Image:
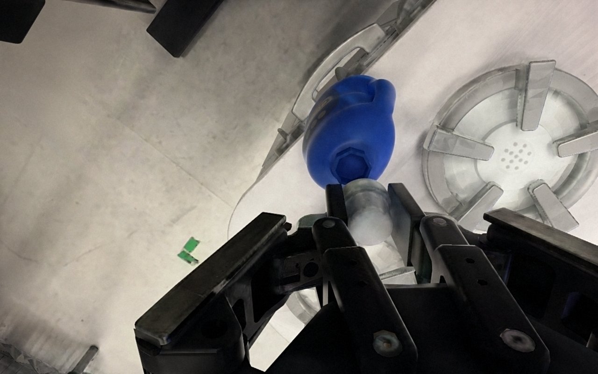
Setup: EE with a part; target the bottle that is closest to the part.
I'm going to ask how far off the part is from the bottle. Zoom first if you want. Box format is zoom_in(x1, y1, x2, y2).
zoom_in(310, 120, 420, 230)
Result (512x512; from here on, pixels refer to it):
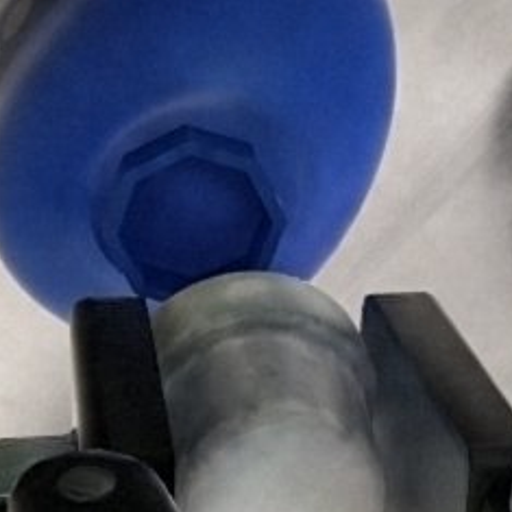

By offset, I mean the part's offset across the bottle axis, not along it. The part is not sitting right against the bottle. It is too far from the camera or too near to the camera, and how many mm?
Too far from the camera, by 11 mm.

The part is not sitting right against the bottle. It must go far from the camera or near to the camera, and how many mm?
Near to the camera, by 11 mm.

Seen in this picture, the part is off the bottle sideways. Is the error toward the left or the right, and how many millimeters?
Toward the right, 2 mm

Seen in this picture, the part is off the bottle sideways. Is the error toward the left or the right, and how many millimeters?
Toward the right, 2 mm

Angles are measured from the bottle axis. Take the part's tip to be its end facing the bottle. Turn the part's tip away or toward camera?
away

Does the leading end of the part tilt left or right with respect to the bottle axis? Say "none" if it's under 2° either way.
left

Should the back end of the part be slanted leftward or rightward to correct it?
It should be slanted leftward.
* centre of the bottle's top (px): (194, 229)
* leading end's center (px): (243, 375)
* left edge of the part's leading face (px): (124, 400)
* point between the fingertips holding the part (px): (248, 384)
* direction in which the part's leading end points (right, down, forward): [0.00, -0.47, 0.88]
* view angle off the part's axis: 31.5°
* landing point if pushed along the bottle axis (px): (231, 320)
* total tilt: 6.5°
